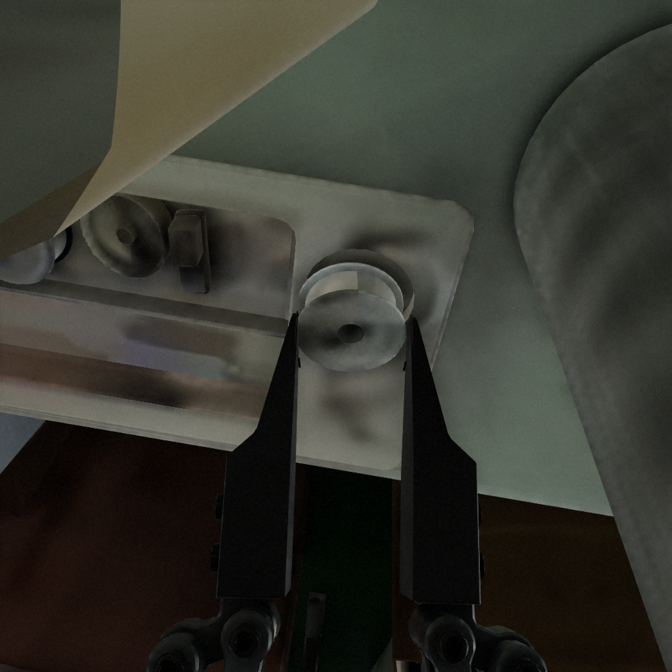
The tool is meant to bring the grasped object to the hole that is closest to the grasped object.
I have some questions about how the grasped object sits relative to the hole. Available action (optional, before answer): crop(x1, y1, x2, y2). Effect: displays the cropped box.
crop(220, 160, 450, 390)
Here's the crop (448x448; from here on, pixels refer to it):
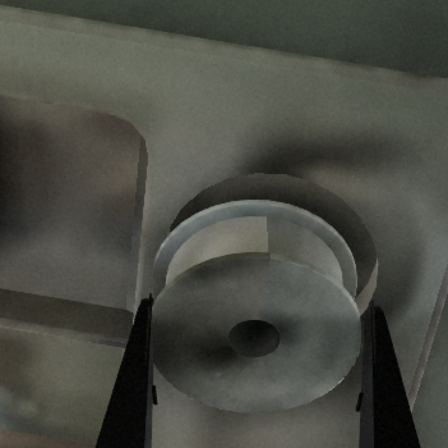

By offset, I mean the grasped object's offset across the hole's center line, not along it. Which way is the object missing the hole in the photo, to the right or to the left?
It's missing it to the left.

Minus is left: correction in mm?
2 mm

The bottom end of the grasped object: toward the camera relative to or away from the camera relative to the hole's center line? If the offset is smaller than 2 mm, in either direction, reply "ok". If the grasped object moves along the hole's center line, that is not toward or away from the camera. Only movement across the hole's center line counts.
ok

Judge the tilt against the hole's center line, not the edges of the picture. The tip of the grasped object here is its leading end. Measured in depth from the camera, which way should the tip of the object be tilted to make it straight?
Away from the camera

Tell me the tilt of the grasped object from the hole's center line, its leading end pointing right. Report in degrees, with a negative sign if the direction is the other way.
-6

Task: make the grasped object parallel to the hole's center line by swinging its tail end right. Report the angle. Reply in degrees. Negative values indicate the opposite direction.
-6

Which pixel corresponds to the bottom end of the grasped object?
x=254, y=281

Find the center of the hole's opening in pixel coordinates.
x=269, y=268

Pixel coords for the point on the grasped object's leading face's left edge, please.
x=151, y=272

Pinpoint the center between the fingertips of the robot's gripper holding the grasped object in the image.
x=255, y=301

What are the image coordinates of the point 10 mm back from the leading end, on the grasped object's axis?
x=254, y=336

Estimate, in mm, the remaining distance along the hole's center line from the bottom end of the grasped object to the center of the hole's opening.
4 mm

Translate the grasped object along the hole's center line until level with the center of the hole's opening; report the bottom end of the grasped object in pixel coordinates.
x=256, y=265

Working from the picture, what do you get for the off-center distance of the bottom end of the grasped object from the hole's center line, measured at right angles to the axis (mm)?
2 mm
